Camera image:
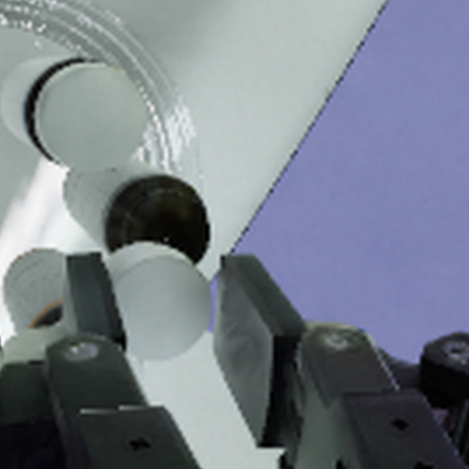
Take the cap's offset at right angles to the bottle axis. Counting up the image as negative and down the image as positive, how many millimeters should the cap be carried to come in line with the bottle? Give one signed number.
-9.6 mm

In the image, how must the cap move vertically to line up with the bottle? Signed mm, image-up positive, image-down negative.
+9.6 mm

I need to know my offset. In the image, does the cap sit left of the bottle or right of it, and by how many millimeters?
Left of it, 7.9 mm
